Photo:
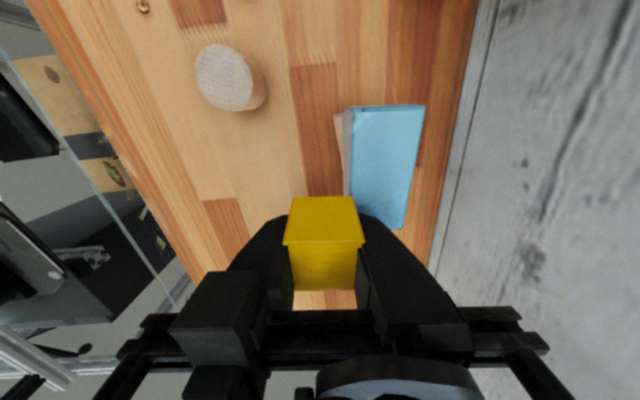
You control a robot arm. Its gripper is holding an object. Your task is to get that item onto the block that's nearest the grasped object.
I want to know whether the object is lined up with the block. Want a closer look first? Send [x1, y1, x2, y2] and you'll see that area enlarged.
[230, 50, 520, 340]
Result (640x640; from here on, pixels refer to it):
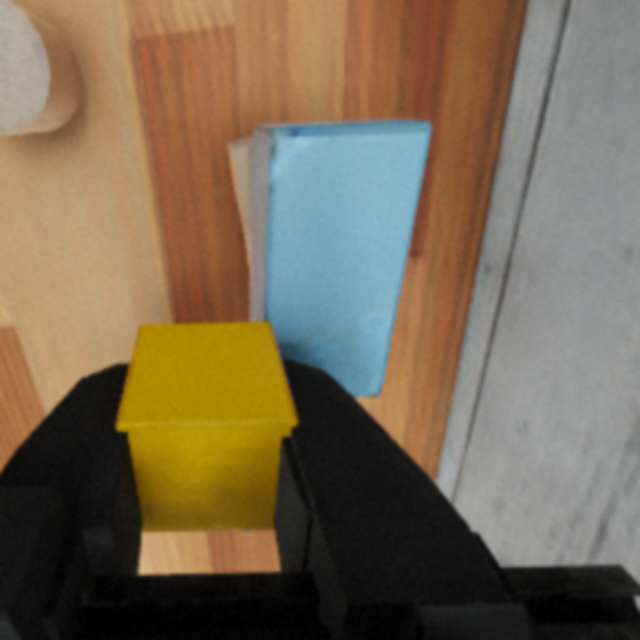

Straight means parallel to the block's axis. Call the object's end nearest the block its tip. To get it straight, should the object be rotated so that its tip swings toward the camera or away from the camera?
Away from the camera

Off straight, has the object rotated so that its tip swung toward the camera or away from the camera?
Toward the camera
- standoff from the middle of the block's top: 3.4 mm
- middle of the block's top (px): (335, 284)
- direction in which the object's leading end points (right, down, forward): [0.00, -0.53, 0.85]

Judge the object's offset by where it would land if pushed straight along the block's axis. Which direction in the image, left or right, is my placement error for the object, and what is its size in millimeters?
Left, 32.6 mm
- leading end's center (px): (205, 374)
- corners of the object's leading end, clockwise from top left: (137, 323), (271, 319), (264, 418), (149, 420)
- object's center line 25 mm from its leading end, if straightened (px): (206, 452)
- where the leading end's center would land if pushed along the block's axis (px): (205, 366)

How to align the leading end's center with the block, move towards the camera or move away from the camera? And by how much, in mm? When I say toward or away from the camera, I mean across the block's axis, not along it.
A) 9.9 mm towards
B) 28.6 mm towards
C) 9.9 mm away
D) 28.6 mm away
A

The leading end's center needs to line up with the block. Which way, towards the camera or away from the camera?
towards
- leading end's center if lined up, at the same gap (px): (340, 290)

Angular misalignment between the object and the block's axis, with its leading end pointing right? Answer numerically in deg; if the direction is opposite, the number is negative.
1
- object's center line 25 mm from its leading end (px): (207, 462)
